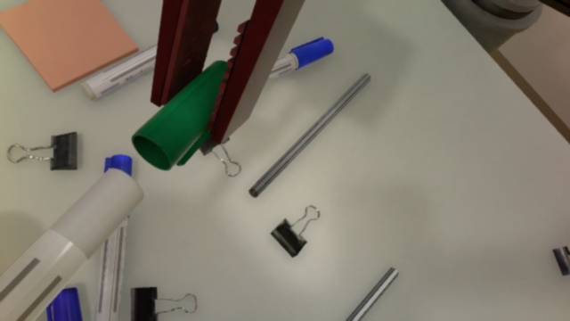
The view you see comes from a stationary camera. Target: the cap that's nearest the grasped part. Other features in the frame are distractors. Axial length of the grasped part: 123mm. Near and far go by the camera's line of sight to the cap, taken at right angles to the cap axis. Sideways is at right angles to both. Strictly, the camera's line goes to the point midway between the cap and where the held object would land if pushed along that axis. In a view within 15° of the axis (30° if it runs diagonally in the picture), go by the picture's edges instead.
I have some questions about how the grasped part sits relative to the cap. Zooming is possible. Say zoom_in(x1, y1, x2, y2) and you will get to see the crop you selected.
zoom_in(0, 80, 220, 300)
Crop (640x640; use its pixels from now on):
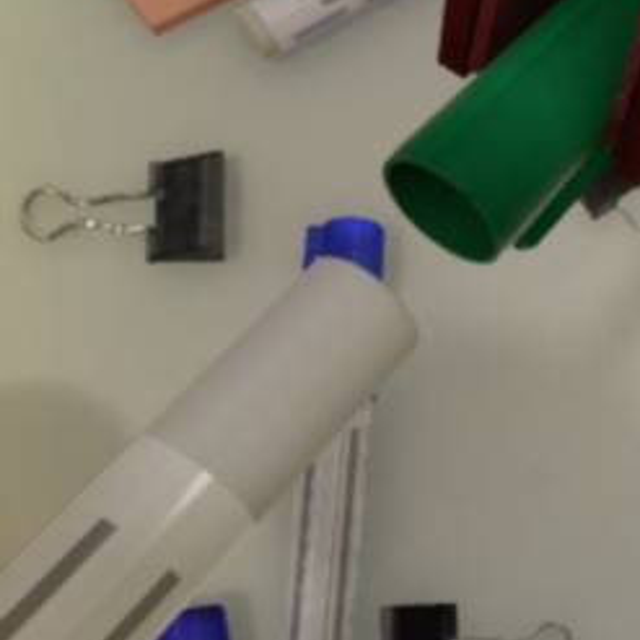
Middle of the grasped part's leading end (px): x=370, y=299
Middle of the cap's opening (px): x=440, y=211
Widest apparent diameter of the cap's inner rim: 134 px
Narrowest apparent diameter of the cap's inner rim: 54 px
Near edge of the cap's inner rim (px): x=460, y=191
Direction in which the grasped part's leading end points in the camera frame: [0.47, -0.67, 0.57]
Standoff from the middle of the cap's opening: 13 mm
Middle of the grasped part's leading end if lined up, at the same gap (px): x=358, y=297
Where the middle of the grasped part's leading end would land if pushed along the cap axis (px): x=453, y=214
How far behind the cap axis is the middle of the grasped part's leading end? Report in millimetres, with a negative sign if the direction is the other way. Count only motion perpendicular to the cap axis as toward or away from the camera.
-2
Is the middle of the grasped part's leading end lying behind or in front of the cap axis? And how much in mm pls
In front, 2 mm
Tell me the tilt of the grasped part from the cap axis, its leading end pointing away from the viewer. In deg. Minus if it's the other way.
+1
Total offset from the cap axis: 2 mm
